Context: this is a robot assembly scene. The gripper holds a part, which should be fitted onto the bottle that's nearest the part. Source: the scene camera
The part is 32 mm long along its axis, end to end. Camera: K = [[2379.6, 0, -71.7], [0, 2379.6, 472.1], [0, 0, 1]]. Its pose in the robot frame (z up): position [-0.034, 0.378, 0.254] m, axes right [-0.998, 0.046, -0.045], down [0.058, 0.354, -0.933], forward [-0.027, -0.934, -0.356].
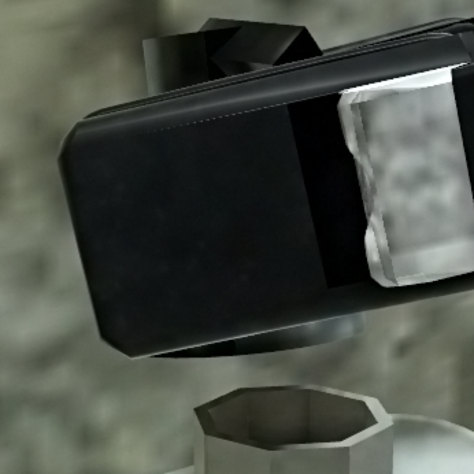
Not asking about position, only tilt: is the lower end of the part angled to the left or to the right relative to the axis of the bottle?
right
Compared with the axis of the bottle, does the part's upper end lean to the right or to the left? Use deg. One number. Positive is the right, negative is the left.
-7
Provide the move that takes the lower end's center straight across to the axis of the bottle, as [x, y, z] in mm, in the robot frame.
[-4.5, 0.8, 0.0]
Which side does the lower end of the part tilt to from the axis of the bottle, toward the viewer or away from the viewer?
toward
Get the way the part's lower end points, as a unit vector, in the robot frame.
[-0.08, 0.24, -0.97]
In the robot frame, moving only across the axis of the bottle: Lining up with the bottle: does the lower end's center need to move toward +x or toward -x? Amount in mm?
-x, 4.5 mm
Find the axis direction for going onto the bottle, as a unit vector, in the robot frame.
[0.00, 0.00, -1.00]
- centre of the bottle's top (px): [291, 416]
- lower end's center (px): [245, 343]
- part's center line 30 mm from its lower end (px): [208, 34]
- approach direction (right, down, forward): [0.05, 0.93, 0.36]
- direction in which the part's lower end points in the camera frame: [0.14, 0.98, 0.13]
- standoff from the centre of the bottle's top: 7.6 mm
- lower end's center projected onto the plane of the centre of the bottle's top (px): [244, 416]
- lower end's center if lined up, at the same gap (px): [292, 343]
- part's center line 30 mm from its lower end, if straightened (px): [245, 37]
